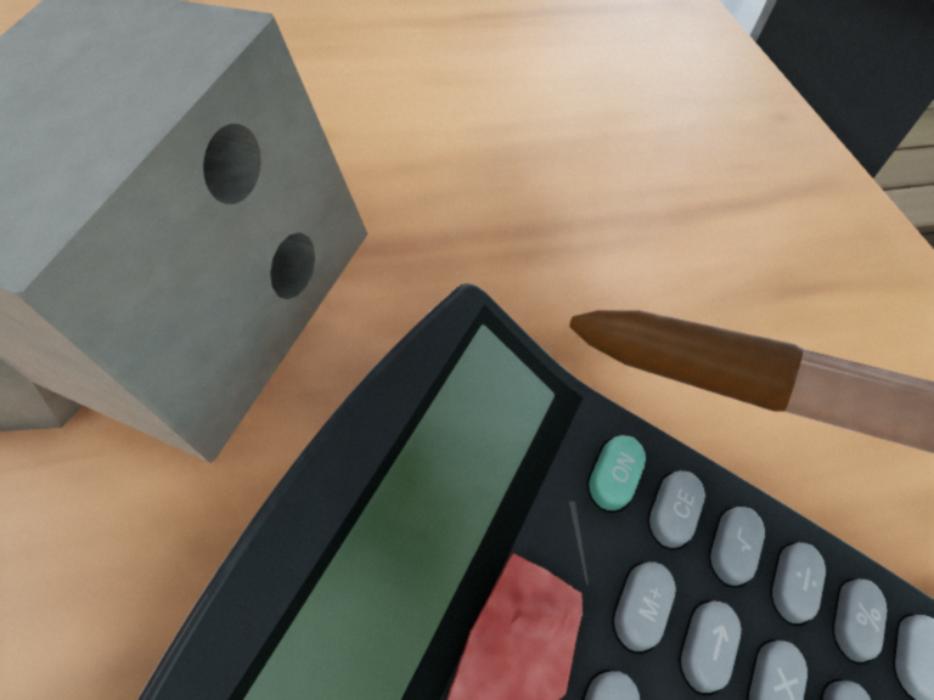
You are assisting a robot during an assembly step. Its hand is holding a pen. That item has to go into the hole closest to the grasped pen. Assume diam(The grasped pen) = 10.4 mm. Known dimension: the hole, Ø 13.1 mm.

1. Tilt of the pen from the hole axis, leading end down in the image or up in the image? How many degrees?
down, 1°
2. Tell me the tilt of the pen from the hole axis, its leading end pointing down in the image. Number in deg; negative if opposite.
1
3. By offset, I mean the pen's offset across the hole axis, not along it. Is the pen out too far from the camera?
Yes
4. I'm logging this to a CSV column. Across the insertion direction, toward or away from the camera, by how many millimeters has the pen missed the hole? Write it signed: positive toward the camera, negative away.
-1.2
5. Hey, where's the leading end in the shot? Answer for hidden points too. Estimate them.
(571, 321)
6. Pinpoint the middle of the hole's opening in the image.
(293, 266)
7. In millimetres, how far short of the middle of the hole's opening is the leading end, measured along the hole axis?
54.7 mm
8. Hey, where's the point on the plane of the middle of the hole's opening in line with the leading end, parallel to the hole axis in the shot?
(303, 244)
